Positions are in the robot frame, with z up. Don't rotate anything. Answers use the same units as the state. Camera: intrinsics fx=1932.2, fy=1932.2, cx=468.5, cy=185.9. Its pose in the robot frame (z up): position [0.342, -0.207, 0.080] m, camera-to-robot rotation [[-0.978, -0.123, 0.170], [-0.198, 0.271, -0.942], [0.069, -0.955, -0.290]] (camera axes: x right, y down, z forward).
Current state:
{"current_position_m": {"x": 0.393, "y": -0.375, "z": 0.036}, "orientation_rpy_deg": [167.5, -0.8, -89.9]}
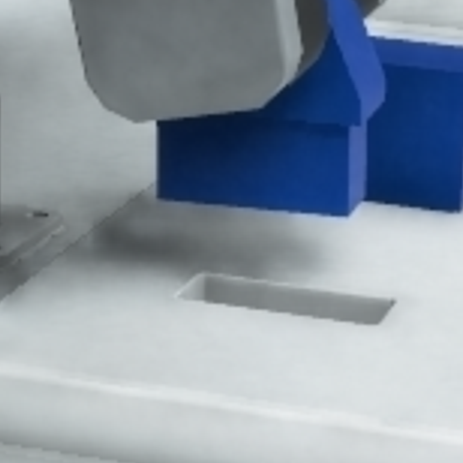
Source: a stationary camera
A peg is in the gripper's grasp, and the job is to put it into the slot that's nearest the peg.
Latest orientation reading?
[167.5, -0.8, -89.9]
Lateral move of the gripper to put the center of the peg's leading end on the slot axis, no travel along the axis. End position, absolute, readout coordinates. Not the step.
{"x": 0.389, "y": -0.371, "z": 0.036}
